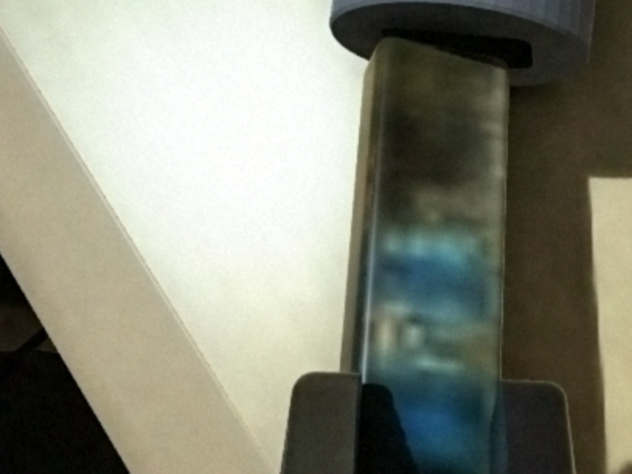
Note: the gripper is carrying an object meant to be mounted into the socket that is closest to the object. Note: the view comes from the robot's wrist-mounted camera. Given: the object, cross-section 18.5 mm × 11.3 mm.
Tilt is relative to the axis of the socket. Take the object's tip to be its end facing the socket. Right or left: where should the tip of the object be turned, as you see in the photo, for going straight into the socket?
right
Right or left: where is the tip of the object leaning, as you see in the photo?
left
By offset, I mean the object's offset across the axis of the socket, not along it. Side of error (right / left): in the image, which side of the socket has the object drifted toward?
Left
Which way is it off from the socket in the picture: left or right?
Left
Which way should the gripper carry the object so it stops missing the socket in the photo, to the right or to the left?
It should carry it to the right.
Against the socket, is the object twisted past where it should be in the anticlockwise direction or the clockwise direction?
clockwise
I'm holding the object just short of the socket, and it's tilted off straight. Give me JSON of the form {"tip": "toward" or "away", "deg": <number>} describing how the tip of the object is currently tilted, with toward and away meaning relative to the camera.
{"tip": "away", "deg": 13}
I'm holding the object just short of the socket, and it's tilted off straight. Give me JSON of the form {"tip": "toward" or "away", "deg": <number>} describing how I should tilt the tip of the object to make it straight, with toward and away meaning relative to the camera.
{"tip": "toward", "deg": 13}
